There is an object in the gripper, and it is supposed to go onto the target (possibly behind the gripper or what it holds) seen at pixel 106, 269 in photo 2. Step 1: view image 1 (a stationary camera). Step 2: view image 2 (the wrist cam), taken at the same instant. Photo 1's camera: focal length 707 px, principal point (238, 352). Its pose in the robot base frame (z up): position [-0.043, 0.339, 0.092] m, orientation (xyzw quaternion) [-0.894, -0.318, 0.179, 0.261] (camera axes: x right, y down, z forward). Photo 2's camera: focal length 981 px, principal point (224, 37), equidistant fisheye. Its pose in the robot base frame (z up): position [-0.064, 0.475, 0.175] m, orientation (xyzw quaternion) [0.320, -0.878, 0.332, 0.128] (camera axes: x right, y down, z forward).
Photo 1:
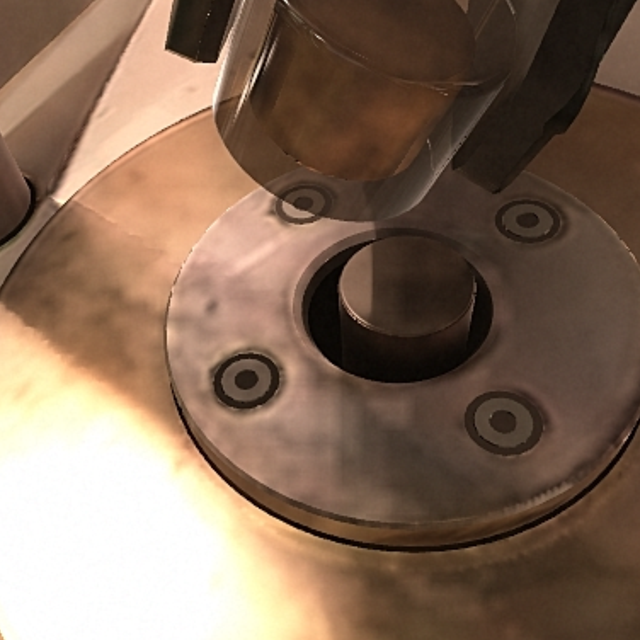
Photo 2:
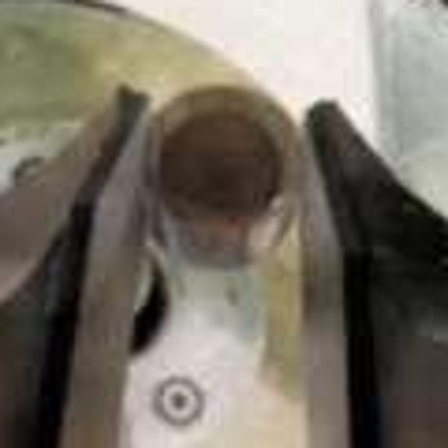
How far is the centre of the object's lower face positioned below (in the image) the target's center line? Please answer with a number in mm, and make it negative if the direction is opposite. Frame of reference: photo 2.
-4.0
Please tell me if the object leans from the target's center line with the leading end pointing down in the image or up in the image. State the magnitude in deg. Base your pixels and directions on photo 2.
2° down
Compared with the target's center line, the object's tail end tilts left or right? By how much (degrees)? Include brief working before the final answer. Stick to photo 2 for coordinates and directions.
Leading end at (219, 202)
10 mm back along its center line: (220, 173)
If it were straight, that would be at (247, 178)
The difference has a component of 25.1 px left
At about 5.98 px/mm, that's 25.1 / 5.98 = 4.2 mm
Its tail end leans asin(4.2 / 10) = 25° that way, so its leading end points right
So: 25° left
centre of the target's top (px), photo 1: (405, 281)
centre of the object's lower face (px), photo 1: (325, 131)
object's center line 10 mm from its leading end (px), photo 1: (365, 52)
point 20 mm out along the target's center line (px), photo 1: (412, 165)
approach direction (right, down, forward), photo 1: [0.15, 0.58, 0.80]
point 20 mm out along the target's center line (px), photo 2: (148, 232)
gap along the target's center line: 28.0 mm
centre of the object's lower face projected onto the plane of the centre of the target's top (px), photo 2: (153, 257)
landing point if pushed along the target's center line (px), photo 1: (337, 302)
